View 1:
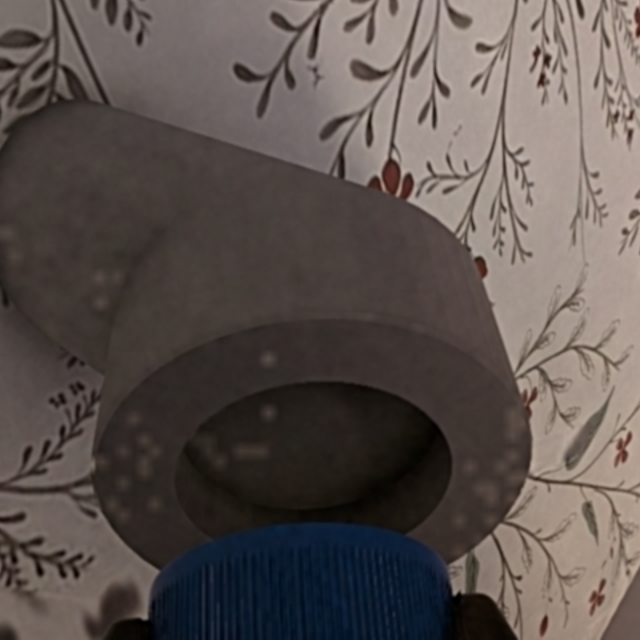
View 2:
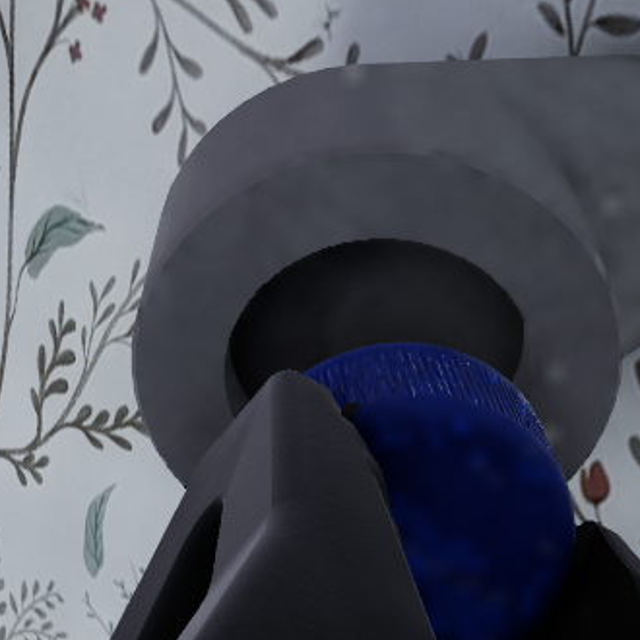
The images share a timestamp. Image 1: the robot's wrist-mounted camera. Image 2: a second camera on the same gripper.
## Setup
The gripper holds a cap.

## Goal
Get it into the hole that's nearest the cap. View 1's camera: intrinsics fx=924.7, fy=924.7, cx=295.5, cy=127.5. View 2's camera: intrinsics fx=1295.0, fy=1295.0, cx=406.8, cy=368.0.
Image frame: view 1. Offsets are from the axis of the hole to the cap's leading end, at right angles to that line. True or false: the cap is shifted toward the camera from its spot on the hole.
True
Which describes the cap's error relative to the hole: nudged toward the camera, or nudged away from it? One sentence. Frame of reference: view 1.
It's nudged toward the camera.
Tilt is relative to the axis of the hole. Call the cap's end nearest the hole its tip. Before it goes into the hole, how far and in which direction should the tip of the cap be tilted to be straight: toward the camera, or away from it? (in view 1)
9.8° away from the camera
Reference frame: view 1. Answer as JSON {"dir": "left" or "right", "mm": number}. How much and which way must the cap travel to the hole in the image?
{"dir": "right", "mm": 2}
